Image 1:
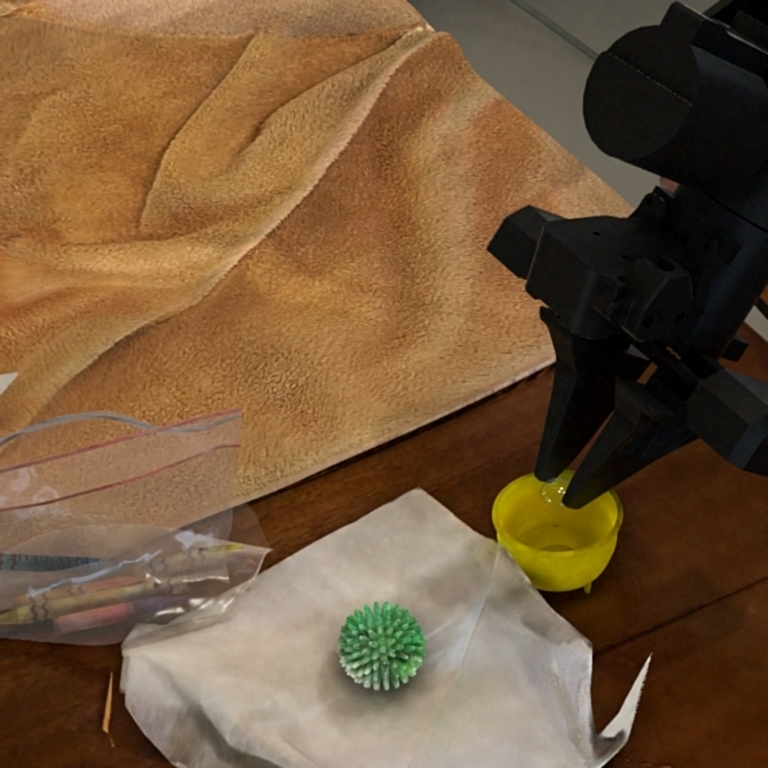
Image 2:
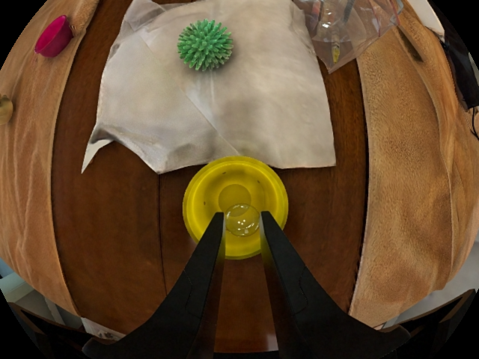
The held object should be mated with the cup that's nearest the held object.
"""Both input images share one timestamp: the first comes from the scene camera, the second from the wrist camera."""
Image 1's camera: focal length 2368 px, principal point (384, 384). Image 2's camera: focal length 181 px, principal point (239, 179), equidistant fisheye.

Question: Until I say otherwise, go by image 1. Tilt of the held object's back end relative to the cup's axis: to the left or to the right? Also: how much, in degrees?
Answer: 7 degrees right
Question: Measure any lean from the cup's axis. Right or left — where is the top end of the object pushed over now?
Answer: It is pushed over to the right.
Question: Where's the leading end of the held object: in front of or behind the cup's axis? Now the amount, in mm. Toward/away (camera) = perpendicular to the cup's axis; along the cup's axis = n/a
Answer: 4.3 mm behind
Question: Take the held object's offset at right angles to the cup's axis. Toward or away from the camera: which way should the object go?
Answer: Toward the camera
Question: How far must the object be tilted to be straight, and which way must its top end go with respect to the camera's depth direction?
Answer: 7 degrees, top end toward the camera
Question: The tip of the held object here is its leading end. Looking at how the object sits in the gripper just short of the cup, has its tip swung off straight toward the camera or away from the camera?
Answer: Its tip has swung 7° toward the camera.
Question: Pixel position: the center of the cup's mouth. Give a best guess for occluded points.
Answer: (557, 511)
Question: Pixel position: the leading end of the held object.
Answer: (559, 498)
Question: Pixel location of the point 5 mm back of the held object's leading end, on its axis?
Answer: (560, 489)
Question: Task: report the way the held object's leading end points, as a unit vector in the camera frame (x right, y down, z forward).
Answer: [-0.08, 0.84, 0.54]
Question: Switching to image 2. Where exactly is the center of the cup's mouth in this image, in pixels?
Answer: (235, 210)
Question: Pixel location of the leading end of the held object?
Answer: (242, 218)
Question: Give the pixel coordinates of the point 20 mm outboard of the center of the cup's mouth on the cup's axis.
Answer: (237, 220)
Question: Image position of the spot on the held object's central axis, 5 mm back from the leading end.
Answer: (242, 222)
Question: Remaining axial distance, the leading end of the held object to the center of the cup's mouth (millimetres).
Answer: 3.7 mm
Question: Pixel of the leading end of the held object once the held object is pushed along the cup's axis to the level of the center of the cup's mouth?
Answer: (241, 216)
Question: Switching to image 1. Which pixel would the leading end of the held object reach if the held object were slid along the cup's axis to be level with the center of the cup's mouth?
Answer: (559, 504)
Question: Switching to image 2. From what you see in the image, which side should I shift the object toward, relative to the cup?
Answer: The left
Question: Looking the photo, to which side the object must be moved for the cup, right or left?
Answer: Left
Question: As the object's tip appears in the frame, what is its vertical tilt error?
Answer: Tip tilted up
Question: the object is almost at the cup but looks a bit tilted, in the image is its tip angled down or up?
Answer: its tip is angled up.
